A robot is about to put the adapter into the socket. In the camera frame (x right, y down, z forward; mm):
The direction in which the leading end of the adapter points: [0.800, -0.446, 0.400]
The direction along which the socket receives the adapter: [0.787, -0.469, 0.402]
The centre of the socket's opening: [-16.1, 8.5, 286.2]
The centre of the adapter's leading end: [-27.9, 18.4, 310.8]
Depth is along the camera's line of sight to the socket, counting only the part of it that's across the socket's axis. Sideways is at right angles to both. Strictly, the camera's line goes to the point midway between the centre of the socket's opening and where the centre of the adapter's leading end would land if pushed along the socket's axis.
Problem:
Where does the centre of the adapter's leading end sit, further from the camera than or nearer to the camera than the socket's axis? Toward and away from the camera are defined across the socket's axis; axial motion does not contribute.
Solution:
Further
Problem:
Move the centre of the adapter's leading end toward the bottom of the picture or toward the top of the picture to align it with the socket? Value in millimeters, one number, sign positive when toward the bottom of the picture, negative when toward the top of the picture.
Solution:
-2.5
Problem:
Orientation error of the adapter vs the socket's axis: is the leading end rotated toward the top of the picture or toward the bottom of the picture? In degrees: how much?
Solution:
Down, 1°
